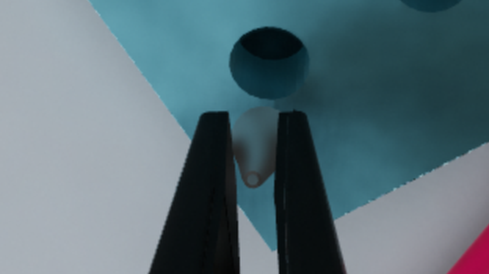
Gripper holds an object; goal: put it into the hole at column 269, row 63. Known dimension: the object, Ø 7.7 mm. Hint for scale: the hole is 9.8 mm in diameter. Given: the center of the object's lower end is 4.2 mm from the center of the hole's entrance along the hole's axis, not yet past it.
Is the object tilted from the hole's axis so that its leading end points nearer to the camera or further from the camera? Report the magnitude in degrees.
15 degrees further

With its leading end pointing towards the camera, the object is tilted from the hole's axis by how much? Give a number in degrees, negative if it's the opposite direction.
-15

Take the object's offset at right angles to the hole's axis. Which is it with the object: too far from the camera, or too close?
Too far from the camera, 8 mm.

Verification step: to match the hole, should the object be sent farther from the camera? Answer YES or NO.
NO

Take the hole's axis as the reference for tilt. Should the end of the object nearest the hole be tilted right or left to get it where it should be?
left

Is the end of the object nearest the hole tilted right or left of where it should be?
right
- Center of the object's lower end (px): (263, 137)
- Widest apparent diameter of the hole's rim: 80 px
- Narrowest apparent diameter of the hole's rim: 72 px
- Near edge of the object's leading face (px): (266, 106)
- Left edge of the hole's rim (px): (228, 60)
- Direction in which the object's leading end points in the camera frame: [0.12, -0.16, 0.98]
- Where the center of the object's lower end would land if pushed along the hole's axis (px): (264, 121)
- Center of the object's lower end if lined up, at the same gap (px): (268, 78)
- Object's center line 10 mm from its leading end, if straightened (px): (259, 178)
